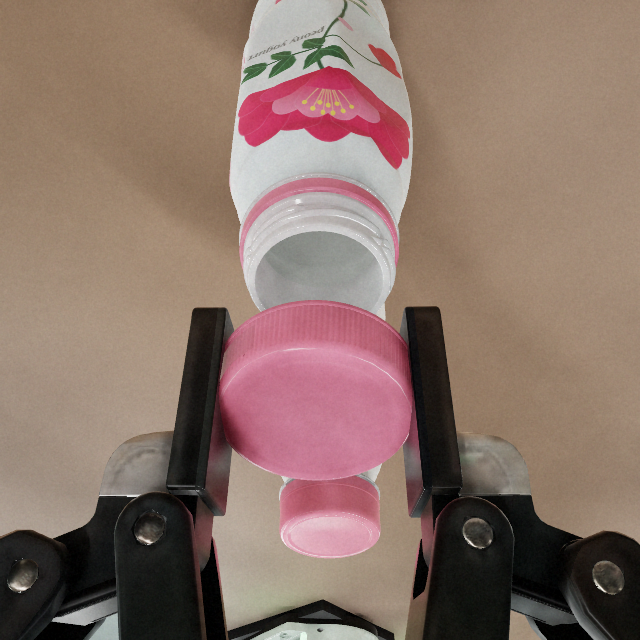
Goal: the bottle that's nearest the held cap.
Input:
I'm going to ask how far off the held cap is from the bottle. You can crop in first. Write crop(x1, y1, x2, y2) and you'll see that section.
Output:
crop(140, 150, 470, 480)
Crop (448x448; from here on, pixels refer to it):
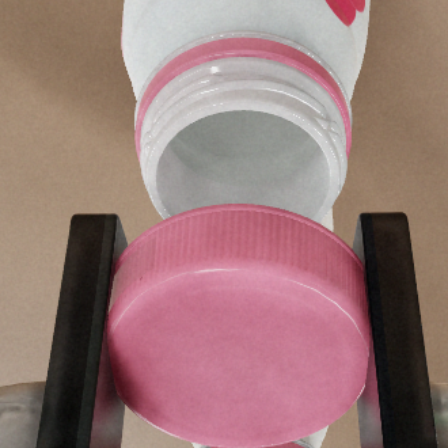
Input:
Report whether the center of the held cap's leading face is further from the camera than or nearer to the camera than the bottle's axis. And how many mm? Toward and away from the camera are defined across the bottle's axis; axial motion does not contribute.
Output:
3.5 mm further
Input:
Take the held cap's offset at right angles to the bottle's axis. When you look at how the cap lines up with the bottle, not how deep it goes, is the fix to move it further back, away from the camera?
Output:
No
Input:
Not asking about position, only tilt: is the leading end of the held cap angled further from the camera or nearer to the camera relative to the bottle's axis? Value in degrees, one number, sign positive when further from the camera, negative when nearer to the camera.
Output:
5
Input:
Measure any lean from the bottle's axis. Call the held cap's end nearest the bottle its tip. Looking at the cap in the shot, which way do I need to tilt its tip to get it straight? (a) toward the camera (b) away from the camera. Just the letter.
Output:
a
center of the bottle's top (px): (243, 183)
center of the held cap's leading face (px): (239, 310)
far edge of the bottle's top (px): (242, 254)
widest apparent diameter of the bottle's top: 197 px
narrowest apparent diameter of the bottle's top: 153 px
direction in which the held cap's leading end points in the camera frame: [0.01, -0.61, 0.79]
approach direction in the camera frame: [0.00, -0.68, 0.74]
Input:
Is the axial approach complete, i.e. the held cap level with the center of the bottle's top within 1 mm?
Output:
no
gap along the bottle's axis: 26.7 mm
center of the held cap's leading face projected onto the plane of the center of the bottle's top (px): (240, 198)
